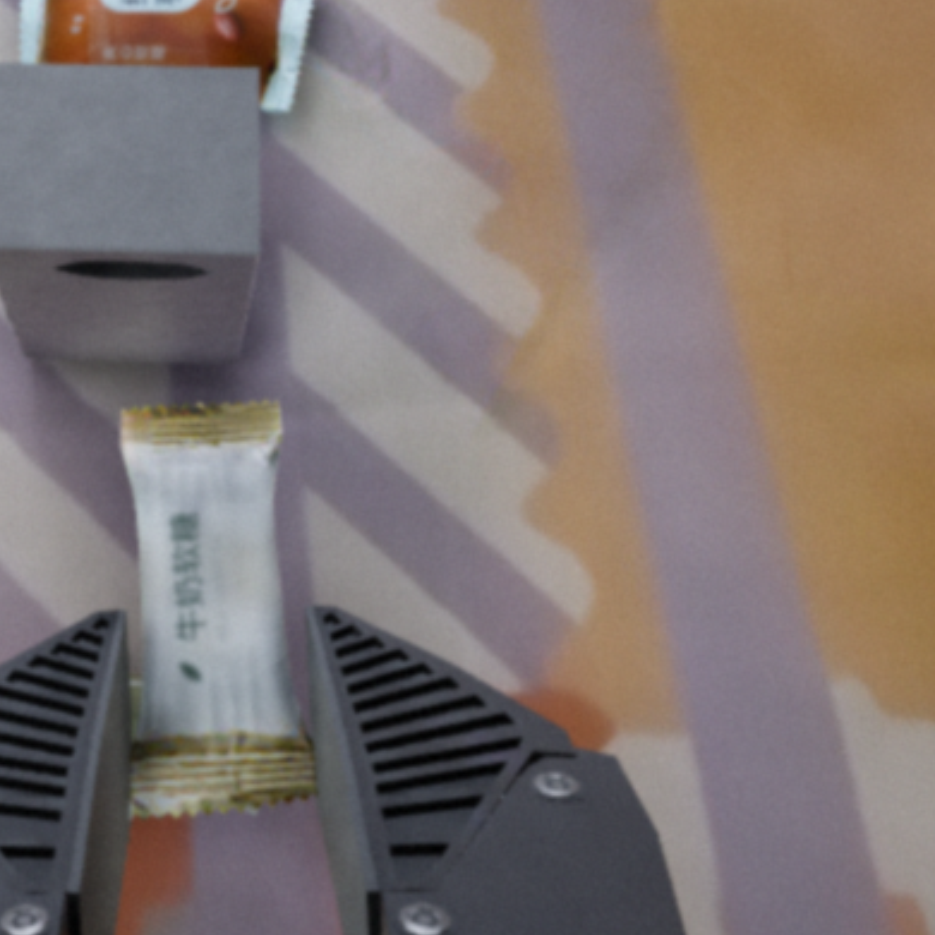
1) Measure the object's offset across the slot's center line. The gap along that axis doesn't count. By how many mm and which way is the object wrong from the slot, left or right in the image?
11.2 mm right

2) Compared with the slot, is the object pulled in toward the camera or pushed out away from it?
Pushed out

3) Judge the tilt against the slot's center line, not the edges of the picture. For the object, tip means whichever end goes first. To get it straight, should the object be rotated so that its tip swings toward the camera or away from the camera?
Toward the camera

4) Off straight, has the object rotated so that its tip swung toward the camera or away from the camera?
Away from the camera

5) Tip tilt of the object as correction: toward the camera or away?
As correction, the tip should be tilted 4° toward the camera.

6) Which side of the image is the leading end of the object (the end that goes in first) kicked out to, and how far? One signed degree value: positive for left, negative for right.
5°

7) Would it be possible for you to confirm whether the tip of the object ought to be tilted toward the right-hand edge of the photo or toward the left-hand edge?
It ought to be tilted toward the right-hand edge.

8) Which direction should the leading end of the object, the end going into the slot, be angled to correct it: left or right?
right
